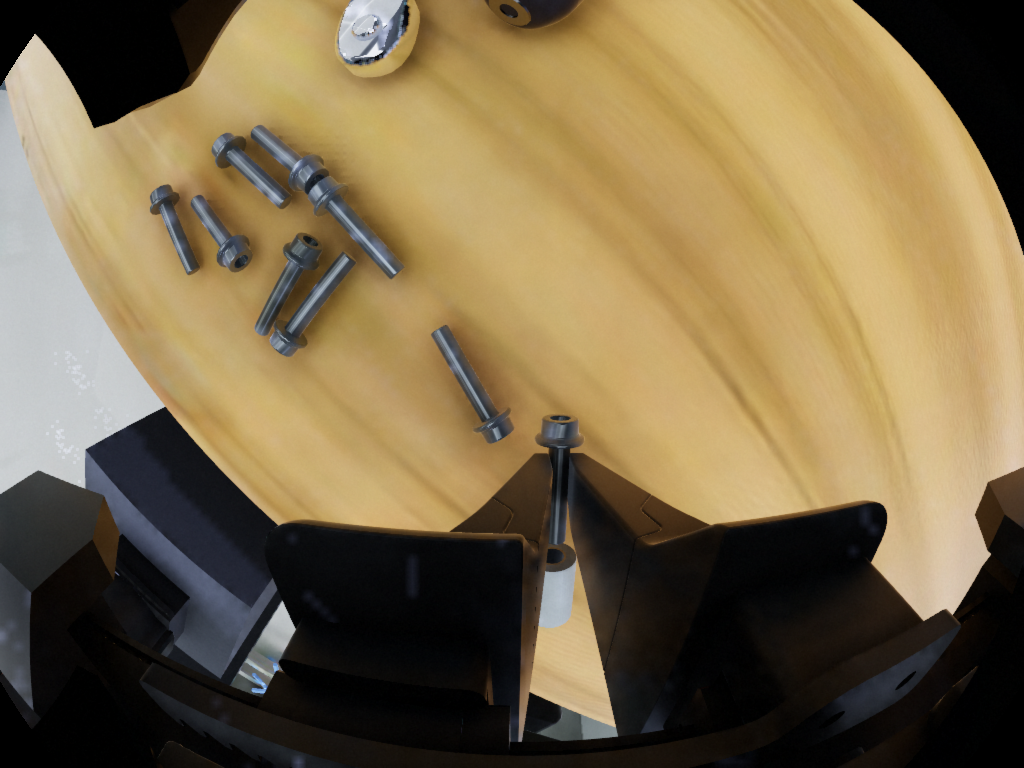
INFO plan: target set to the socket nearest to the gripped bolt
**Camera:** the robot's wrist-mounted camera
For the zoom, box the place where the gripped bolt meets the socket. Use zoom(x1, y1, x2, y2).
zoom(470, 430, 640, 600)
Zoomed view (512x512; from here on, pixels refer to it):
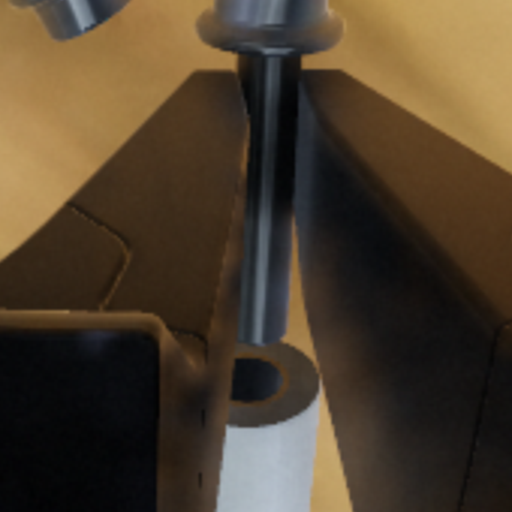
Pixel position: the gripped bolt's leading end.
(257, 332)
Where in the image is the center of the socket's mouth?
(247, 379)
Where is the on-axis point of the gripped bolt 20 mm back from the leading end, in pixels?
(266, 141)
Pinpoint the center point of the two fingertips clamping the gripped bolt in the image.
(253, 125)
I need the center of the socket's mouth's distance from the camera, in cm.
12.2 cm
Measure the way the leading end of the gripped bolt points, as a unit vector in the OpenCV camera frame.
[0.00, 0.99, 0.17]
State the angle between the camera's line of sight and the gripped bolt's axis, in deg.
58.5
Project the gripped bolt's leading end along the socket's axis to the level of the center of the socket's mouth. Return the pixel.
(255, 370)
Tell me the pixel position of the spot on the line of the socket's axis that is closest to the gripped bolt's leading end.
(248, 341)
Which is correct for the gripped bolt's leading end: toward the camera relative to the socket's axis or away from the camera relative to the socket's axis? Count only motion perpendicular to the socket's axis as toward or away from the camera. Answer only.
away
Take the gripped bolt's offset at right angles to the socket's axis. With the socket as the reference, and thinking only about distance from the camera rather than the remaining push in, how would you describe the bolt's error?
Further from the camera than the target
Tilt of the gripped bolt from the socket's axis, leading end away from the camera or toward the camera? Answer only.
toward
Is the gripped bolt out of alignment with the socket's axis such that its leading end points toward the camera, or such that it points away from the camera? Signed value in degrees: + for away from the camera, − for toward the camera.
-6.7
